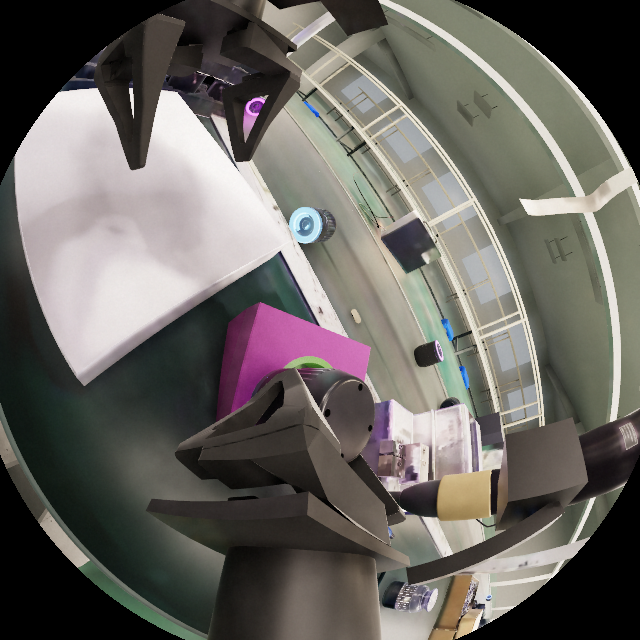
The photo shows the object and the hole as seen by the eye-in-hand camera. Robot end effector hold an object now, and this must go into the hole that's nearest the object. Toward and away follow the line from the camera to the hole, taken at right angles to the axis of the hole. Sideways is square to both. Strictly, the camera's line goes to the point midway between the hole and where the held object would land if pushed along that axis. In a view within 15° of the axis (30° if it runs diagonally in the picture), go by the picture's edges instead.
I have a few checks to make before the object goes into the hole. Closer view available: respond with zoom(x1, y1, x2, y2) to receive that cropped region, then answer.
zoom(160, 290, 430, 560)
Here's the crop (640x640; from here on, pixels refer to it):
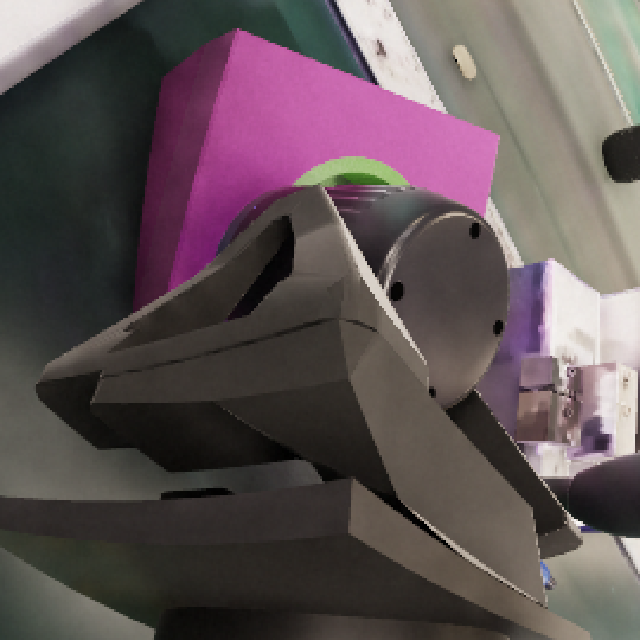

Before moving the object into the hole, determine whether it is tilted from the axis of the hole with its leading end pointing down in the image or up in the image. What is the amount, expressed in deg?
Down, 5.4°

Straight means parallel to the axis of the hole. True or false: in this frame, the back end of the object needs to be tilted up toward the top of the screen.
False

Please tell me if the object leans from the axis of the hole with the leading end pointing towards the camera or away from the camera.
Towards

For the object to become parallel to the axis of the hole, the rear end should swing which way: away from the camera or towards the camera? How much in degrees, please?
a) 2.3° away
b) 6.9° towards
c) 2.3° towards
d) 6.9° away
b

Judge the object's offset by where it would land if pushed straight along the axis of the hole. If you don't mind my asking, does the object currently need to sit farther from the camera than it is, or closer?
farther

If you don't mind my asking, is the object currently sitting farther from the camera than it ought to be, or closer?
closer
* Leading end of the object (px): [290, 276]
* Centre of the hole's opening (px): [352, 256]
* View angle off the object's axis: 36.5°
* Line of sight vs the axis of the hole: 34.7°
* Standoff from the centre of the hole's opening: 9.3 mm
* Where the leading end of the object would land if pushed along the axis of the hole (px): [277, 270]
